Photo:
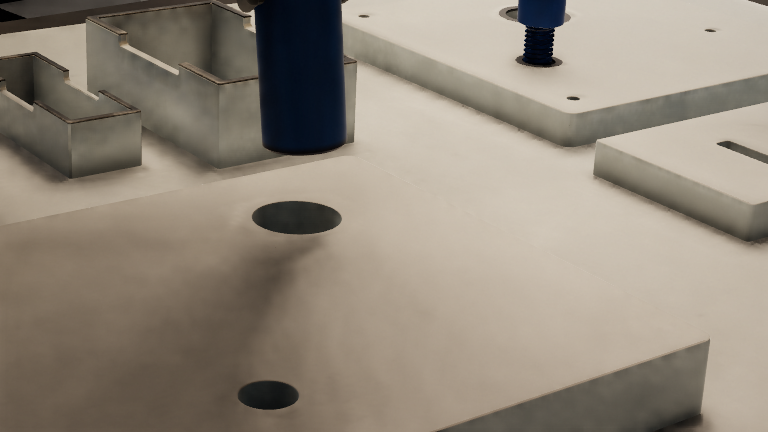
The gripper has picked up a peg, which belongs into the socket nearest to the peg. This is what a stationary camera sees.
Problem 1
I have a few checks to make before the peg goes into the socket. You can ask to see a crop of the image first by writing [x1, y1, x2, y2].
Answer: [130, 0, 510, 380]
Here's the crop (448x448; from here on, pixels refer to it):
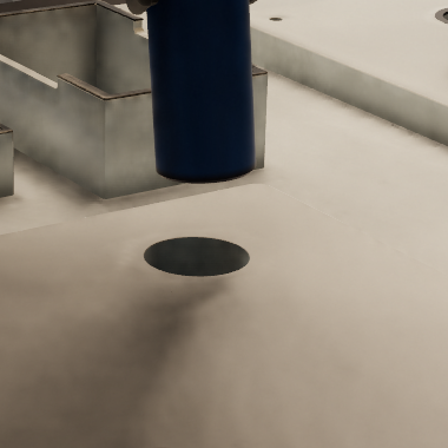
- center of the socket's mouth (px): (196, 255)
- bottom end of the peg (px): (206, 170)
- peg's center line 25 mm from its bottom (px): (198, 14)
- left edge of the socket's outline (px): (143, 254)
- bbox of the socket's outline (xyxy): [144, 236, 249, 275]
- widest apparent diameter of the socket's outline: 105 px
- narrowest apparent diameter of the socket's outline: 39 px
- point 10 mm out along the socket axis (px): (198, 198)
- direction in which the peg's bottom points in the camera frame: [0.03, 0.95, 0.32]
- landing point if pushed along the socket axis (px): (203, 267)
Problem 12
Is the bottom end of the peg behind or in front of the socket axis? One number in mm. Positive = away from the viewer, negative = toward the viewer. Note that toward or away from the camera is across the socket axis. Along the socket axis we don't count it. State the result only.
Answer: -5.1
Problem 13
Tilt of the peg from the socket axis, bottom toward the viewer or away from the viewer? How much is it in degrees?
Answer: toward, 3°
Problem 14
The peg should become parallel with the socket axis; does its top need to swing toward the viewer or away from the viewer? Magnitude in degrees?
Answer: toward, 3°
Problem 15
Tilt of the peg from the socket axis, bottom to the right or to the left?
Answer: right
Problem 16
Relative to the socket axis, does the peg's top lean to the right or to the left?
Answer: left
